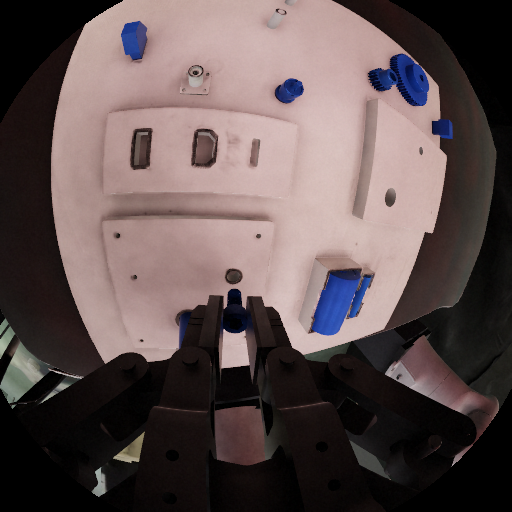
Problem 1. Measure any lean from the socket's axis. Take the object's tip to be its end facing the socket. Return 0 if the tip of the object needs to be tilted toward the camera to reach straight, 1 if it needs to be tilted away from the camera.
0
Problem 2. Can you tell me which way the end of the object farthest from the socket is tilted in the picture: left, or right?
Left
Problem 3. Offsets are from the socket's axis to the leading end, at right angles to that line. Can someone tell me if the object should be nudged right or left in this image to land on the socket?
It should be nudged right.
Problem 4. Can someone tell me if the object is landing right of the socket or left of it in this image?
It's landing left of it.
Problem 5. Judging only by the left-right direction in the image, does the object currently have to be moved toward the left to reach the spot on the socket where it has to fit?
No
